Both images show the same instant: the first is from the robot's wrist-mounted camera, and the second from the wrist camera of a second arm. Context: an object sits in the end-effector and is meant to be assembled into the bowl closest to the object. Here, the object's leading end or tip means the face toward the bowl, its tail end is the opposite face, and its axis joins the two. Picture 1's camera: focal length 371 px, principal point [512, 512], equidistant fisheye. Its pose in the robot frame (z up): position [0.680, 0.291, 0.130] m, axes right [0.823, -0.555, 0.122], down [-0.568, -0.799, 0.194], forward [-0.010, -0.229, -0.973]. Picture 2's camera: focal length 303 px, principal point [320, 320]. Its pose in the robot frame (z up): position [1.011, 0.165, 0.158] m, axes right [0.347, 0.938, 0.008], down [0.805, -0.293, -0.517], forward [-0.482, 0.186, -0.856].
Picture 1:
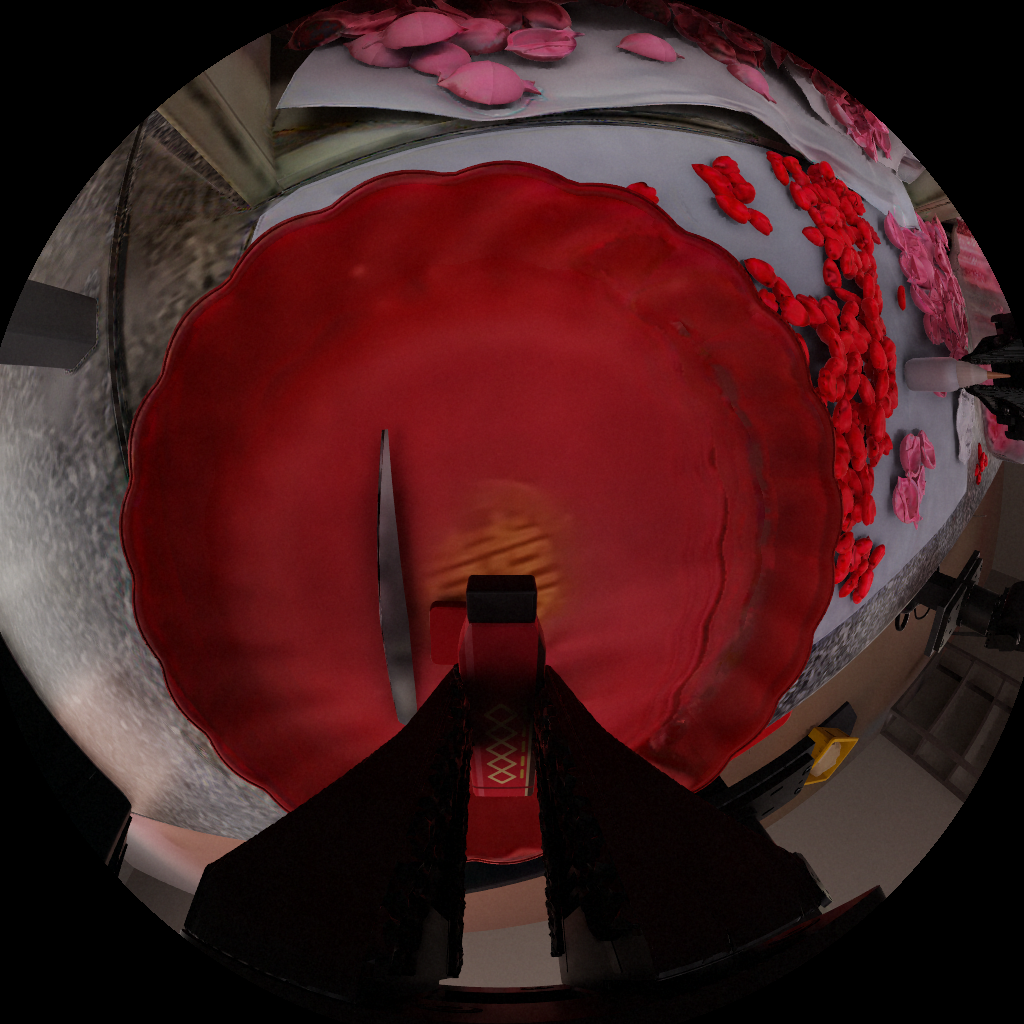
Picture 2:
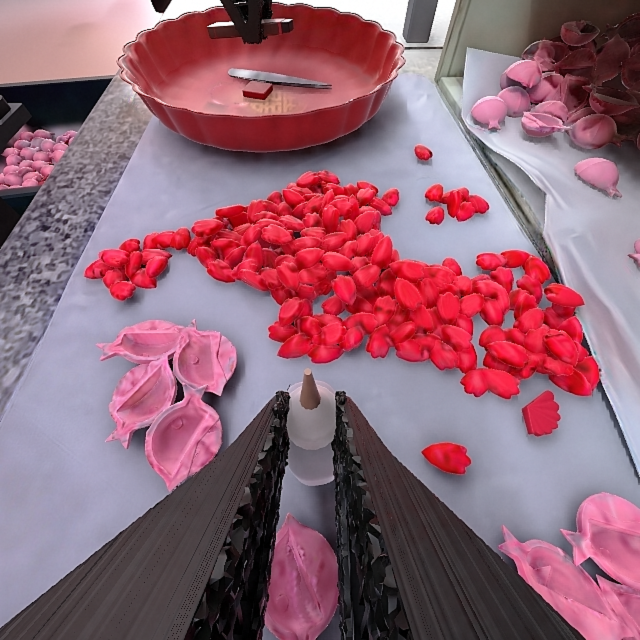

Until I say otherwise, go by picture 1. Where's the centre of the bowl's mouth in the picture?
[511, 647]

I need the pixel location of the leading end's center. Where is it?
[502, 701]

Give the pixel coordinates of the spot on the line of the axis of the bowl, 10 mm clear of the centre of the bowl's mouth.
[517, 669]

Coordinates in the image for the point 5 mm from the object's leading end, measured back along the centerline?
[502, 715]

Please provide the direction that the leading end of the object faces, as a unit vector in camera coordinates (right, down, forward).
[-0.02, -0.30, 0.95]

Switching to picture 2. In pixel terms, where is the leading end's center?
[252, 35]

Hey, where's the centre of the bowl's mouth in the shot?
[265, 47]

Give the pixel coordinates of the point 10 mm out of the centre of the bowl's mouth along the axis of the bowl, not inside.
[263, 32]

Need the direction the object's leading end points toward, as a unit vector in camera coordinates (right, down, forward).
[0.08, 0.61, 0.78]

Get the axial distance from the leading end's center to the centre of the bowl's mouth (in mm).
6.5 mm

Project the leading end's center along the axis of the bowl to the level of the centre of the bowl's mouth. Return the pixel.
[253, 44]

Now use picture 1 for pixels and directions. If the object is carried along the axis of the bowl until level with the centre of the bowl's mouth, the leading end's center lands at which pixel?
[500, 686]

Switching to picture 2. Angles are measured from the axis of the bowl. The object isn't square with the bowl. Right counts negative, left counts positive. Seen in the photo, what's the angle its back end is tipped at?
4°

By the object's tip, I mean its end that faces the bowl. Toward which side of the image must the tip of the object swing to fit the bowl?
Left

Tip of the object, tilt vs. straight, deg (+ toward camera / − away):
8°

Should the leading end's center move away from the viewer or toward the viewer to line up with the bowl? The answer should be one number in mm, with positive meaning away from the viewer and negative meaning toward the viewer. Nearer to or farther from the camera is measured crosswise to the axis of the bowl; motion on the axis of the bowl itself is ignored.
-7.8

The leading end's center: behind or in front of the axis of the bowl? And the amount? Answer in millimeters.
behind, 7.8 mm
